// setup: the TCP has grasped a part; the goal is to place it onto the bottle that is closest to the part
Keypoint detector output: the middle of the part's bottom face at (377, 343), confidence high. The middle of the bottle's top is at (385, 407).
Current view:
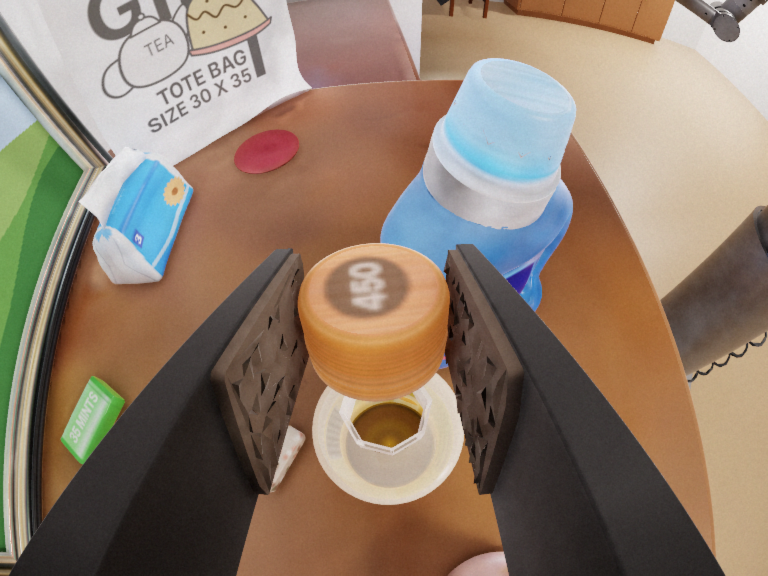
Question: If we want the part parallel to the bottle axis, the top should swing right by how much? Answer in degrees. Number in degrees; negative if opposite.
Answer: +1

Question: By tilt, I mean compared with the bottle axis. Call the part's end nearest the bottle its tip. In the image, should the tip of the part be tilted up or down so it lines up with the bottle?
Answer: up

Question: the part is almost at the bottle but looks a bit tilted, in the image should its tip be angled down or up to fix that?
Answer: its tip should be angled up.

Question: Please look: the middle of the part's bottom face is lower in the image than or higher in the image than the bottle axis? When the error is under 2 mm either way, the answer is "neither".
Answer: Higher

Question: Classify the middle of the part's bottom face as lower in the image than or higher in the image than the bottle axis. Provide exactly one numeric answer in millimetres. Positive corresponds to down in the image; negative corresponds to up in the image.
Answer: -11

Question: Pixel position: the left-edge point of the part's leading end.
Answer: (310, 343)

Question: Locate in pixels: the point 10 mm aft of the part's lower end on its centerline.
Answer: (374, 314)

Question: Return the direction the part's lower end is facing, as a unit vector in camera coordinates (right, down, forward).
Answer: [0.04, 0.73, 0.68]

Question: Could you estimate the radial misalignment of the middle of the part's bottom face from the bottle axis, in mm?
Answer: 11
